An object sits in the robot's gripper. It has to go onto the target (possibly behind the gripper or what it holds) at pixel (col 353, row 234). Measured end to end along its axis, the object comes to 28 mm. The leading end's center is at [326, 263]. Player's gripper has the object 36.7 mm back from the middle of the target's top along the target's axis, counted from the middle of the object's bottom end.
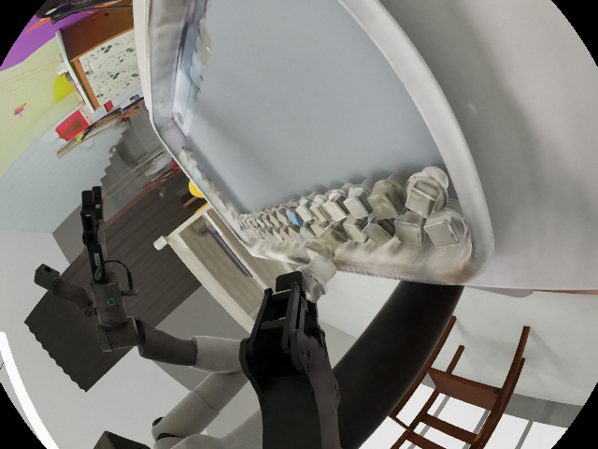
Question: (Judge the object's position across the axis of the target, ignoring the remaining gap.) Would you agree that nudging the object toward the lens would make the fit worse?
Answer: Yes
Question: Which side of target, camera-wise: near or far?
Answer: Near.
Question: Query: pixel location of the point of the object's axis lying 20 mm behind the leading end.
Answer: [309, 283]
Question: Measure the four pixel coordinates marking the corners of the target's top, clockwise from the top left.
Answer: [341, 223], [358, 227], [365, 244], [348, 240]
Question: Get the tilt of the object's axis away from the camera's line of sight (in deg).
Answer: 68 degrees
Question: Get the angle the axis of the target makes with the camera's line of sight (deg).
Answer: 58 degrees
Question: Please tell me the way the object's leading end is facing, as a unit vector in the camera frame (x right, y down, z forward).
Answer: [0.66, -0.63, 0.41]
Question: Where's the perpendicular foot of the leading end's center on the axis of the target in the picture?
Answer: [325, 264]
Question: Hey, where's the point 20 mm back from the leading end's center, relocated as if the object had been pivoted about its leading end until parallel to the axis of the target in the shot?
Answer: [308, 282]
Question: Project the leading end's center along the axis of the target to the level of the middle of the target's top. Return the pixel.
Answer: [355, 232]
